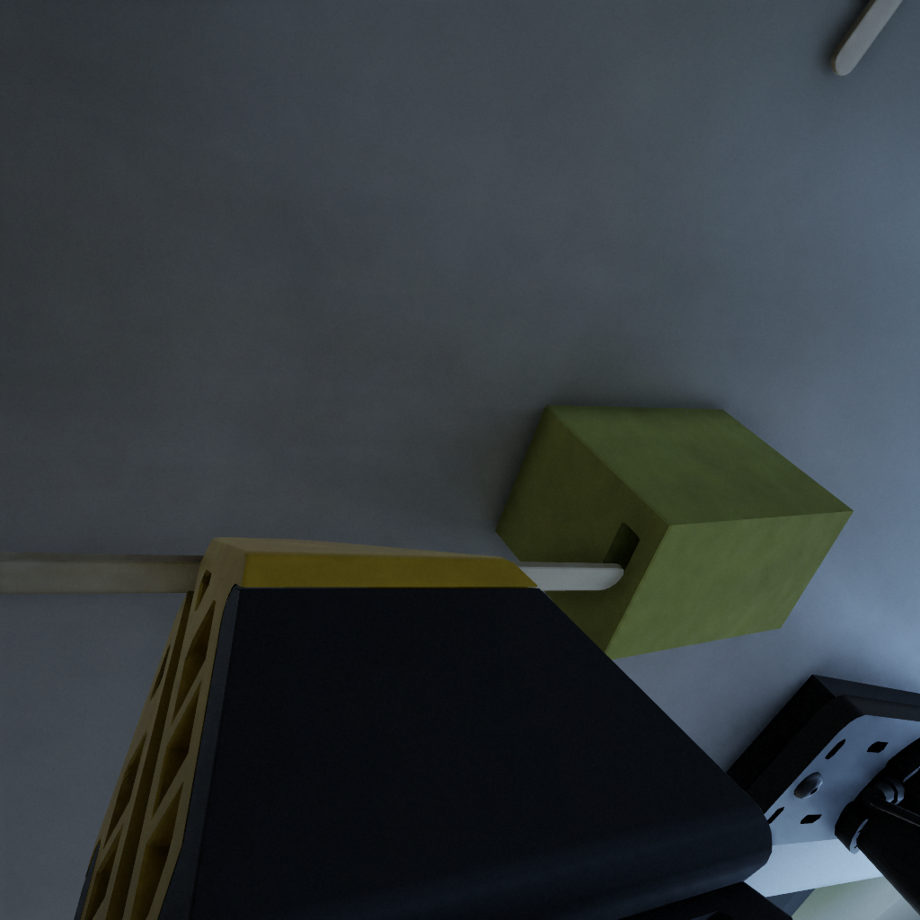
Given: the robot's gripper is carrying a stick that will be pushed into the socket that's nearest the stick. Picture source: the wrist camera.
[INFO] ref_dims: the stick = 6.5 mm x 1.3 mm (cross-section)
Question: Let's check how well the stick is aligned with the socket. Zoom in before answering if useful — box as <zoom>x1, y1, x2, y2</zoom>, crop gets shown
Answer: <zoom>490, 470, 670, 650</zoom>
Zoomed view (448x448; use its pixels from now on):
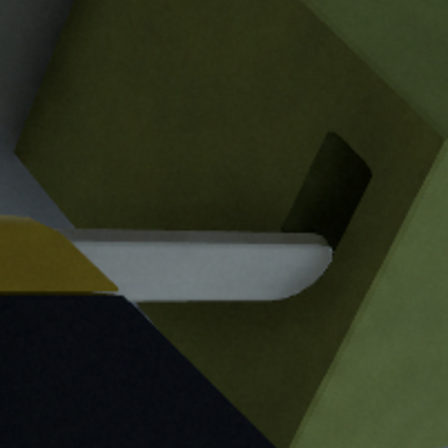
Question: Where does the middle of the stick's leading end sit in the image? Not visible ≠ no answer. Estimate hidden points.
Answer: (320, 267)
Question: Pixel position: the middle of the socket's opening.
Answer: (324, 205)
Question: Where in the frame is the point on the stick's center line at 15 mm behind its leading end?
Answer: (173, 266)
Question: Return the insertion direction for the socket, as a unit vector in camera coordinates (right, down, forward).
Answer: [0.83, -0.02, 0.56]
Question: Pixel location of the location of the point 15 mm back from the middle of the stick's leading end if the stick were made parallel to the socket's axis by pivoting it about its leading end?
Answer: (166, 285)
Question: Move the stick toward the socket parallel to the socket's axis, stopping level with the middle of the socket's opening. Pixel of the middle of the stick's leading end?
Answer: (331, 265)
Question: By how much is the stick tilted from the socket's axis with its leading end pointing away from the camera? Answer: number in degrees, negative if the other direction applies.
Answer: +4
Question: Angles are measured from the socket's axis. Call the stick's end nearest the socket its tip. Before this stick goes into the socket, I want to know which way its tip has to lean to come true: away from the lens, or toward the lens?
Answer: Toward the lens
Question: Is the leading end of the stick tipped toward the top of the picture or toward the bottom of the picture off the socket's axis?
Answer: Down
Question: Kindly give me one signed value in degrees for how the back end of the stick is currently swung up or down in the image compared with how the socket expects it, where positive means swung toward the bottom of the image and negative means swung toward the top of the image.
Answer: -5°
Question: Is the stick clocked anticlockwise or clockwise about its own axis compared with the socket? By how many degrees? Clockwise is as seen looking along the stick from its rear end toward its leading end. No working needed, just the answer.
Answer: Clockwise, 10 degrees
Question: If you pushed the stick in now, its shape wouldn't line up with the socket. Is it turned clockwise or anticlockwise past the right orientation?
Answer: It's turned clockwise past it.
